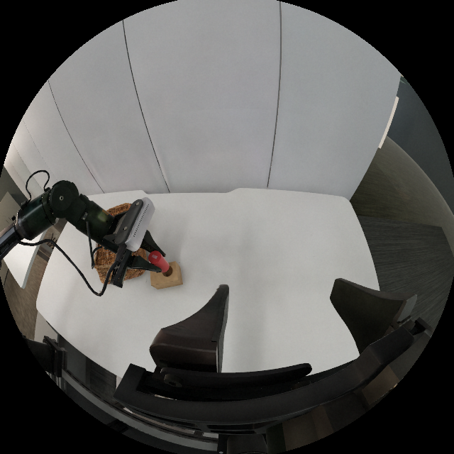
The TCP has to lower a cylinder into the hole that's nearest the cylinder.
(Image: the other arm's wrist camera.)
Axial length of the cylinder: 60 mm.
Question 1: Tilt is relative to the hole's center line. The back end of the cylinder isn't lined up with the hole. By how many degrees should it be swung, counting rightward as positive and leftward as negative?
-5°
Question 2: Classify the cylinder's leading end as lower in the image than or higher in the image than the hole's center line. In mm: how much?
Unclear from this view: probably between 0.0 mm and 12.0 mm lower. I'd look again from closer, or from another side.
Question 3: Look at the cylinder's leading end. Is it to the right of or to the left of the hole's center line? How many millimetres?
Unclear from this view: probably between 3.0 mm left and 9.0 mm right. I'd look again from closer, or from another side.
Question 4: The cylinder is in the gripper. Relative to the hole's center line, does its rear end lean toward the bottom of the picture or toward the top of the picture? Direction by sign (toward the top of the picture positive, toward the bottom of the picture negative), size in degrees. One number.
-1
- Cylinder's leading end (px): [163, 266]
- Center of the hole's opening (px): [167, 271]
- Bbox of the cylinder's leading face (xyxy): [157, 261, 169, 272]
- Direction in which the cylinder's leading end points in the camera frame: [-0.04, 0.56, 0.83]
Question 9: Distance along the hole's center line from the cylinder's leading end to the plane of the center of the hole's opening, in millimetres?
Unclear from this far: about 12 to 55 mm. A closer look would help.
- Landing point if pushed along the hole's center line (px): [169, 272]
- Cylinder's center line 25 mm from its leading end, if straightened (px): [159, 262]
